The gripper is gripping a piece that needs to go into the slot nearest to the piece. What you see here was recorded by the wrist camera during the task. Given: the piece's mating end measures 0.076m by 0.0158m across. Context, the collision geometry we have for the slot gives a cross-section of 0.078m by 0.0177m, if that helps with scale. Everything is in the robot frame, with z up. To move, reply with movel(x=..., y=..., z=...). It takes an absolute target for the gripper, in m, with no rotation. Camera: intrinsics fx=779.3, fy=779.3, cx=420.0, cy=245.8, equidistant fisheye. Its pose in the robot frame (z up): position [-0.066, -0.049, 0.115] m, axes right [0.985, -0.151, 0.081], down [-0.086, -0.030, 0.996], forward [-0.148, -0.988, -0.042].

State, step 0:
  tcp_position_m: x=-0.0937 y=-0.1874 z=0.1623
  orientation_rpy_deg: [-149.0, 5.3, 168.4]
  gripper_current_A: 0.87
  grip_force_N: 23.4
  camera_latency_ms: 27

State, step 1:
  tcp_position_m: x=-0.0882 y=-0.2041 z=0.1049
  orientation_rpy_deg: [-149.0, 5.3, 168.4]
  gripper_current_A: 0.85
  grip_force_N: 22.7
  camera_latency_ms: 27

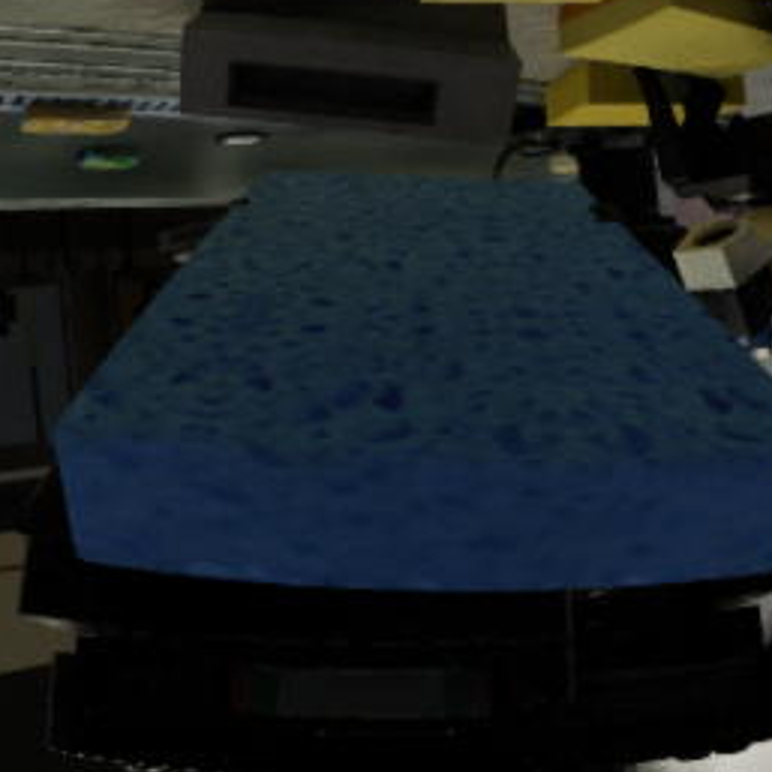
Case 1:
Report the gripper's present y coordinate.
-0.2041
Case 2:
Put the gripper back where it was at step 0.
movel(x=-0.0937, y=-0.1874, z=0.1623)
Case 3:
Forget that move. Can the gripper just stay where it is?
movel(x=-0.0882, y=-0.2041, z=0.1049)
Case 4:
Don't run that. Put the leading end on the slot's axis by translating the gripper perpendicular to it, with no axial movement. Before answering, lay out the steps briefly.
Now at x=-0.0882 y=-0.2041 z=0.1049
Move by x=-0.0275 y=0.0041 z=0.0005
x: -0.0882 - 0.0275 = -0.1157
y: -0.2041 + 0.0041 = -0.2000
z: 0.1049 + 0.0005 = 0.1054
Answer: movel(x=-0.1157, y=-0.2000, z=0.1054)
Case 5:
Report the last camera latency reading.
27 ms
